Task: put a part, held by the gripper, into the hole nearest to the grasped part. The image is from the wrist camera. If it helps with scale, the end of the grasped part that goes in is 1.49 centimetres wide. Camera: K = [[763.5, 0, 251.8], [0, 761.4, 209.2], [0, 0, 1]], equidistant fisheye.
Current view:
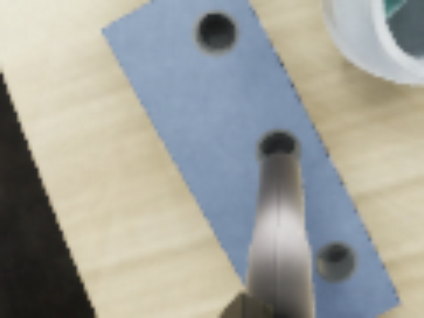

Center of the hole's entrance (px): x=278, y=151
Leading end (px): x=280, y=171
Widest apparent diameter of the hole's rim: 40 px
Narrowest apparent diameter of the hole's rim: 38 px
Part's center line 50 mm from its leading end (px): x=279, y=231
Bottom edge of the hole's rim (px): x=278, y=170
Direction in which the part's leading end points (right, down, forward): [0.04, -0.40, 0.92]
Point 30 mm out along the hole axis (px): x=280, y=169
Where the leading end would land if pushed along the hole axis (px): x=278, y=151

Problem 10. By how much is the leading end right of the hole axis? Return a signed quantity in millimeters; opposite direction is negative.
-0.2

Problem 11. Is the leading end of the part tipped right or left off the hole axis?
Right

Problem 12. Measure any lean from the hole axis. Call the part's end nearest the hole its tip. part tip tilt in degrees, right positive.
2

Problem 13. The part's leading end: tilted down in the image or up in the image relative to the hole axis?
Up

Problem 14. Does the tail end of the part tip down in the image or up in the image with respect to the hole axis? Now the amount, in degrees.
Down, 7°
